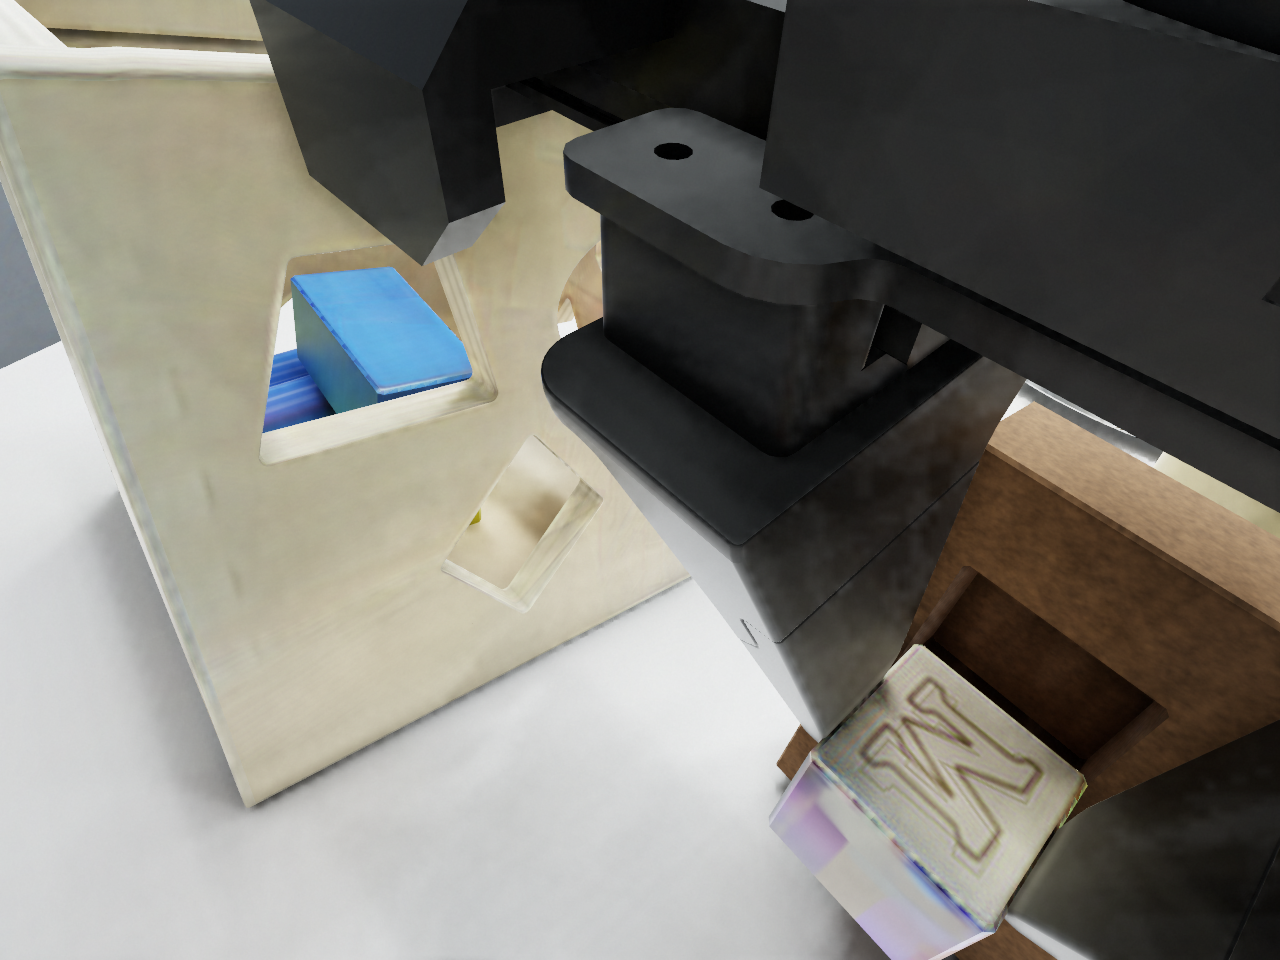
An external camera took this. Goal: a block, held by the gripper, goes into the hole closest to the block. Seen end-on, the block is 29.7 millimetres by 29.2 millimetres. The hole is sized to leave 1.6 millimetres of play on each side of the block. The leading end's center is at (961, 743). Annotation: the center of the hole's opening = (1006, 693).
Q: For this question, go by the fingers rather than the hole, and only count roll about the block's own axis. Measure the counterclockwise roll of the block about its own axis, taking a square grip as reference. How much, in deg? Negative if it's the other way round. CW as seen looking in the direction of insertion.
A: -1

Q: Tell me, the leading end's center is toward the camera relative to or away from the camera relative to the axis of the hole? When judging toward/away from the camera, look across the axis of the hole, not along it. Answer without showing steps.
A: away

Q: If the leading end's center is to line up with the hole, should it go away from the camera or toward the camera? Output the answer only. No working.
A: toward

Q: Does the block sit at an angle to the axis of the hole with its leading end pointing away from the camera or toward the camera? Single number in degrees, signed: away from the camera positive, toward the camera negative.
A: -8

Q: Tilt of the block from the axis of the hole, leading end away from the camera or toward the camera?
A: toward

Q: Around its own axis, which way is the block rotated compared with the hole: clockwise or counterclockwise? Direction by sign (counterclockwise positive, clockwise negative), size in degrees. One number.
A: -1

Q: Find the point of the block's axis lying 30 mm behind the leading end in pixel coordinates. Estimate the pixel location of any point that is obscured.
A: (858, 869)

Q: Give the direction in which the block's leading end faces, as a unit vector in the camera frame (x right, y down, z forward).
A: [0.75, -0.43, 0.51]

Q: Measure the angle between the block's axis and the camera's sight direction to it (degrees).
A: 54°

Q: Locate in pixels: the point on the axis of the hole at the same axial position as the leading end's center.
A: (991, 709)

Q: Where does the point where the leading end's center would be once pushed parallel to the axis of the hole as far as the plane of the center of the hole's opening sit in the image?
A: (976, 726)
